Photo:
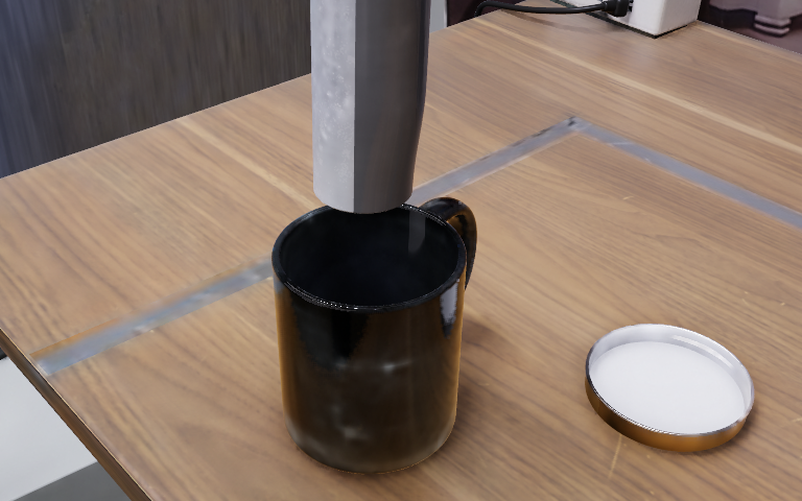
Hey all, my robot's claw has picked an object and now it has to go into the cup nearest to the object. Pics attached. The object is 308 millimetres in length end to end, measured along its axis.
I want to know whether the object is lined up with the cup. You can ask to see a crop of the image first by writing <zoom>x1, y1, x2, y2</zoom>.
<zoom>50, 0, 510, 460</zoom>
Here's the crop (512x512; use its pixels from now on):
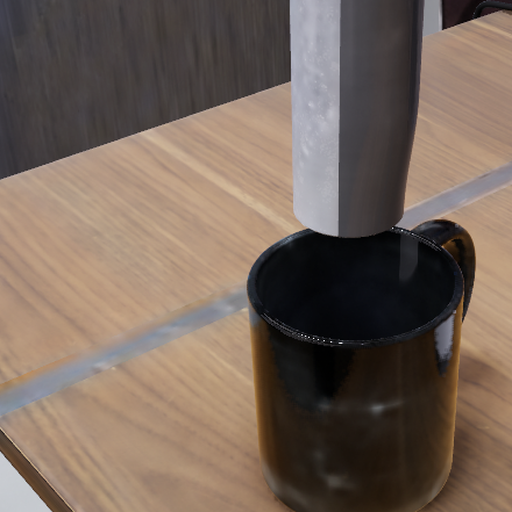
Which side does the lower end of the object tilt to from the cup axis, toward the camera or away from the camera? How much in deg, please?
toward, 2 degrees
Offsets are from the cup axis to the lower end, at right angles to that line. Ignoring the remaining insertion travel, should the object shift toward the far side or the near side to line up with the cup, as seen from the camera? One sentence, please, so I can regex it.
It should shift toward the near side.
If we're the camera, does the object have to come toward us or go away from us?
toward us
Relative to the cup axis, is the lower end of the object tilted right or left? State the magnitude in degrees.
left, 1 degree
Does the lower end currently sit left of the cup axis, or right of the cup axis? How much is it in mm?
left, 3 mm
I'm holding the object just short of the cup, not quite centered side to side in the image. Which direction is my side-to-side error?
Leftward.
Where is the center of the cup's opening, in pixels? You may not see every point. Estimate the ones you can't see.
[355, 277]
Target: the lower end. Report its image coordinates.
[348, 211]
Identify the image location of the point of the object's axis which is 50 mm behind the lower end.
[351, 99]
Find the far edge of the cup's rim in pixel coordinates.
[355, 224]
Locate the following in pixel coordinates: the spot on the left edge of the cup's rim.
[254, 278]
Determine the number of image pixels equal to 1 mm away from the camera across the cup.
1.4
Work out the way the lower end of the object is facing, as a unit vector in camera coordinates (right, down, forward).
[-0.04, 0.84, 0.55]
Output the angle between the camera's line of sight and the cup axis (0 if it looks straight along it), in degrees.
55 degrees
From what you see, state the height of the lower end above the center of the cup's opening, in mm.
27 mm
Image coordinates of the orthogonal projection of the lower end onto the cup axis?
[355, 222]
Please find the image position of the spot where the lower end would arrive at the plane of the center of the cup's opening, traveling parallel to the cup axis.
[349, 265]
